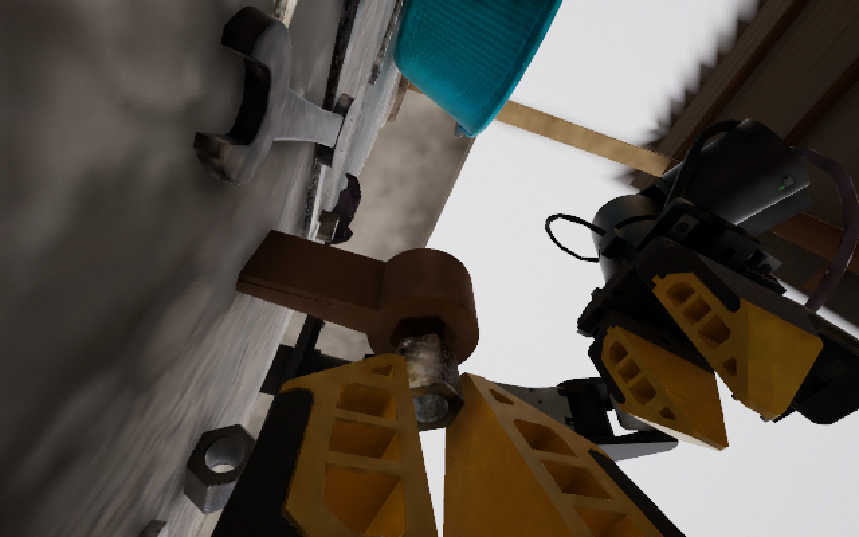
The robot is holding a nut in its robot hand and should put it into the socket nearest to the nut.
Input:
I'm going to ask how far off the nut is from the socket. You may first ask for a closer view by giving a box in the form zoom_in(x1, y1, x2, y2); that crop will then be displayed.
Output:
zoom_in(380, 270, 540, 430)
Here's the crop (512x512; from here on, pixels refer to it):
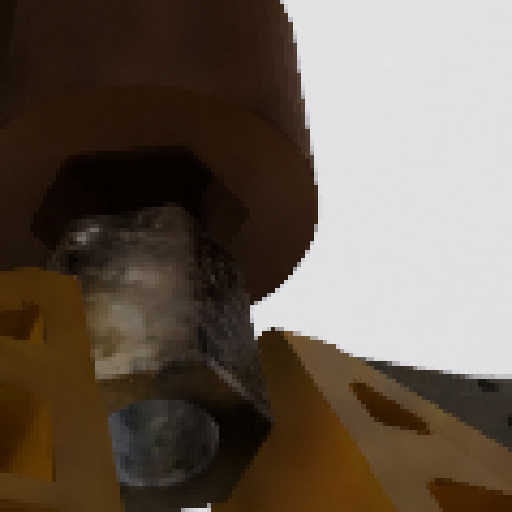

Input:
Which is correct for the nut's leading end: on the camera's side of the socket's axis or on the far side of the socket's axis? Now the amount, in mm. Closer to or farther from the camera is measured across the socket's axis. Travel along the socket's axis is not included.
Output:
Far side, 5.7 mm

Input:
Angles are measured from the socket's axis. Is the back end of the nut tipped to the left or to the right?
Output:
right

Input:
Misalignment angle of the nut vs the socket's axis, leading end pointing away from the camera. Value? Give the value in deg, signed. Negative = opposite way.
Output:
7

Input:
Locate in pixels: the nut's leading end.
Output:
[137, 283]

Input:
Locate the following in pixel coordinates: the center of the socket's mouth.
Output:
[139, 220]

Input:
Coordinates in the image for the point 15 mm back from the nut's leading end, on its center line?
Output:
[151, 408]

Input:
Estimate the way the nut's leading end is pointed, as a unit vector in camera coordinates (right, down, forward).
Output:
[-0.09, -0.48, 0.87]

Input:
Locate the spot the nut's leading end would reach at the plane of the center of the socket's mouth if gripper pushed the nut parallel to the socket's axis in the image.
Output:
[137, 262]
